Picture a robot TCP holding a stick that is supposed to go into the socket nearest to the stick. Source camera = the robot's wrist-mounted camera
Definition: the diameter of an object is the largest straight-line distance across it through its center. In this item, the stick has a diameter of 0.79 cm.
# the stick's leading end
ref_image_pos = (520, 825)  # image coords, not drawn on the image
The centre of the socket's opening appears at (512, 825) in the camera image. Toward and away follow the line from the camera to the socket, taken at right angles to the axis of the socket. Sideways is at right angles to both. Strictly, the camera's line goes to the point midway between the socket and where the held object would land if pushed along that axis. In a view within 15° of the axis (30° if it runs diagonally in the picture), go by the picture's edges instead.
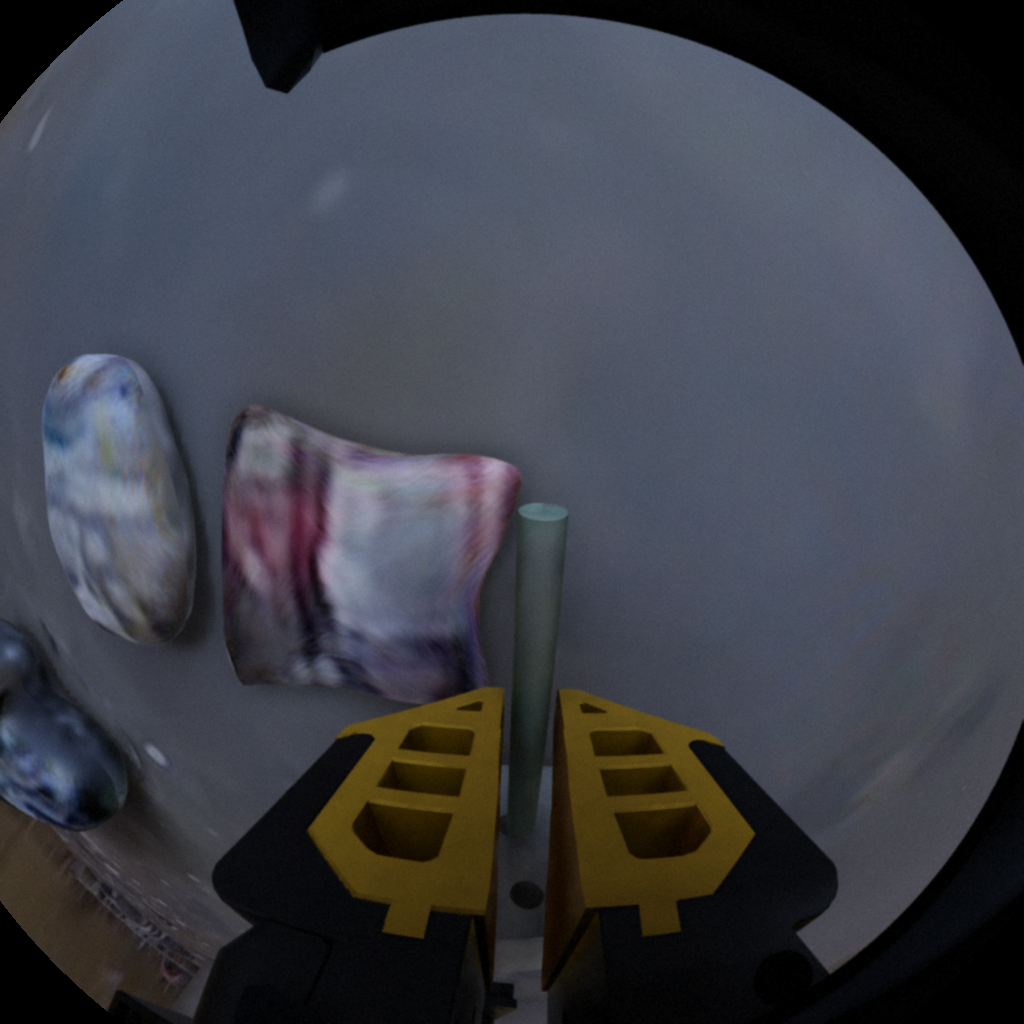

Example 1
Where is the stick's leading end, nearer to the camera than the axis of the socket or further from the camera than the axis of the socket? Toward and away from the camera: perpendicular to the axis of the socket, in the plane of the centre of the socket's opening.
Nearer
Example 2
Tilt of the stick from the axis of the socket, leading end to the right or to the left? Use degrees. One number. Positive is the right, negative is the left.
+10
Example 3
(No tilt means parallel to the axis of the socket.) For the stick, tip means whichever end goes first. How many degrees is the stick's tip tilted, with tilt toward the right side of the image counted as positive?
10°
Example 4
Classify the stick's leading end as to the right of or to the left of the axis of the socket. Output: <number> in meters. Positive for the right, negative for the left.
+0.0023
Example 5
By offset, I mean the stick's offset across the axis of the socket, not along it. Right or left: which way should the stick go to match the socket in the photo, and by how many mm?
Left, 2.3 mm
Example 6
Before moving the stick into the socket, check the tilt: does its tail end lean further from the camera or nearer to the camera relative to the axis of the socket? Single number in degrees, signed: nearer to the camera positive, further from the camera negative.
+10
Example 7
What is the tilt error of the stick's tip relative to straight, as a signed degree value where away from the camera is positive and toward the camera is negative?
+10°
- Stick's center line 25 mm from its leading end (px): (524, 780)
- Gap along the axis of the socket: 0.0096 m
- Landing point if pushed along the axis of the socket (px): (512, 841)
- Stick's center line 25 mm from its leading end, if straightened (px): (547, 775)
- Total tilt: 14°
